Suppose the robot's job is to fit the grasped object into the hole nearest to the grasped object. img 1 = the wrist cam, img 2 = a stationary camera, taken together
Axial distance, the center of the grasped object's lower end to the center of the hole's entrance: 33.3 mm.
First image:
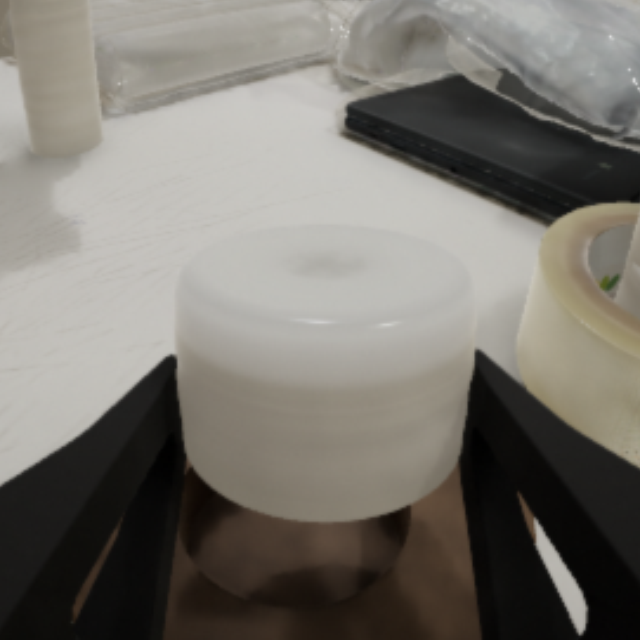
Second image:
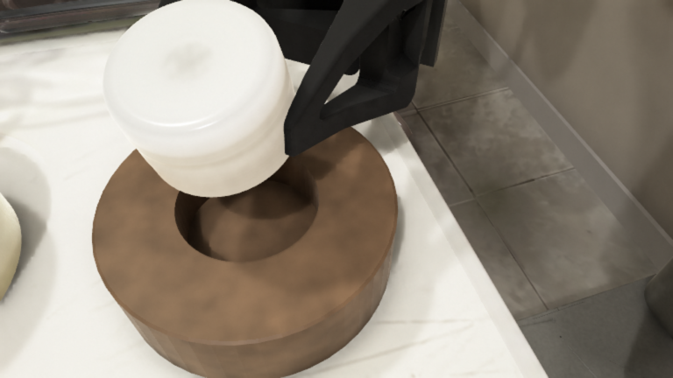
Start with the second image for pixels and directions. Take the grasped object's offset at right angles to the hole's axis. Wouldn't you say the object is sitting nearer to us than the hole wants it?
No
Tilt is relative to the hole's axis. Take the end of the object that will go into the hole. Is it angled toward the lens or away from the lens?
Away from the lens
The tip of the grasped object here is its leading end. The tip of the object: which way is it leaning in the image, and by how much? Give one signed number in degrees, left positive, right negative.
-8.9°
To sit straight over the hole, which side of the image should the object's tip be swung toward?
Left
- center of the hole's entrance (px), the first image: (293, 504)
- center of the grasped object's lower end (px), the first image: (323, 428)
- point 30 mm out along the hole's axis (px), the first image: (291, 423)
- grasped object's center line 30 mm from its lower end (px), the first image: (325, 286)
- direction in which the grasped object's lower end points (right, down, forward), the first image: [-0.01, 0.98, 0.22]
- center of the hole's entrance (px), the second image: (247, 200)
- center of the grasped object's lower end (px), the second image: (223, 126)
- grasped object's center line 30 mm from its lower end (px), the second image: (192, 70)
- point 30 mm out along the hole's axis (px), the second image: (234, 145)
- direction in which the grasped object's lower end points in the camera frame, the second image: [0.10, 0.44, 0.89]
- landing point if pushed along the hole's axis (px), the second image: (238, 188)
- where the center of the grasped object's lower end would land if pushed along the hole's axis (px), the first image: (319, 518)
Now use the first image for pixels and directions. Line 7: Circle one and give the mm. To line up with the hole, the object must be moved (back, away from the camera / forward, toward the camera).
Back, away from the camera, 3.9 mm
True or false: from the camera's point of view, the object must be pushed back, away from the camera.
True
